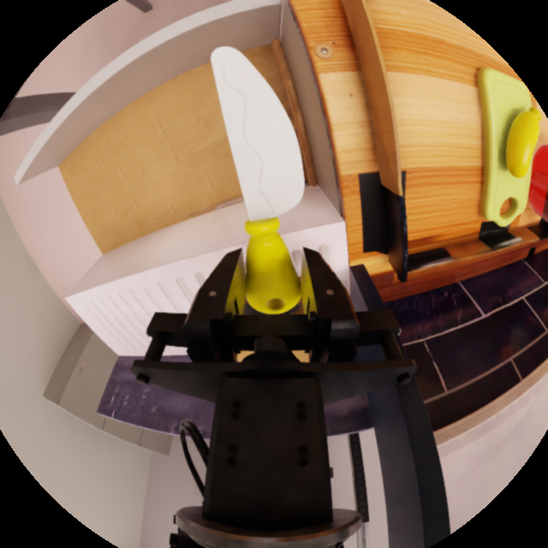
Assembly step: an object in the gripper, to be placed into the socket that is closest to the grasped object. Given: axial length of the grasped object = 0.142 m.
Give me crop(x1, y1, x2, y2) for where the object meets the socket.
crop(110, 90, 440, 420)
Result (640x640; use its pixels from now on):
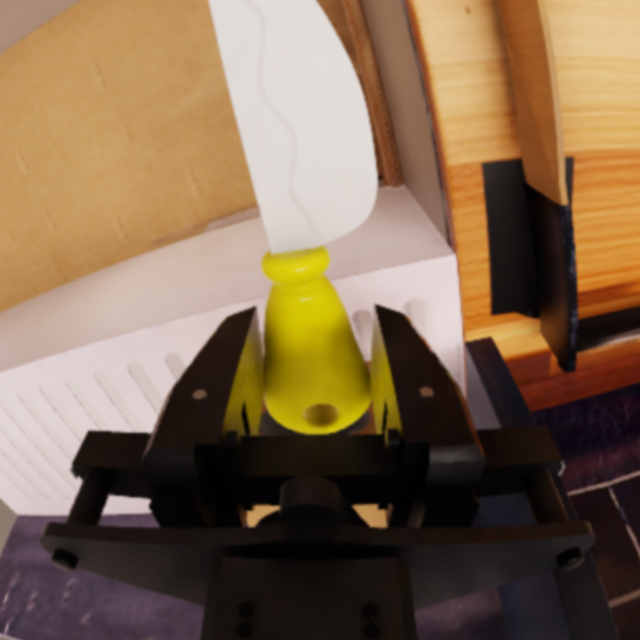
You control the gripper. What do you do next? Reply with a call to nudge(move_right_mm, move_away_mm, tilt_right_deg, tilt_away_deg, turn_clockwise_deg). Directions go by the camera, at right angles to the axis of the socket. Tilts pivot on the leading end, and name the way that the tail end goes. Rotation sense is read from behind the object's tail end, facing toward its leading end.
nudge(-3.2, 6.1, 4, -2, 0)
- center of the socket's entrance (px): (313, 420)
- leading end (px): (323, 427)
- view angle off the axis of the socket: 44.0°
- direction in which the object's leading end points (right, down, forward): [0.11, 0.81, 0.58]
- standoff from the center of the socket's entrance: 2.6 mm
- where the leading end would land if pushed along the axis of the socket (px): (323, 433)
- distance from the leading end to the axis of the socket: 6.9 mm
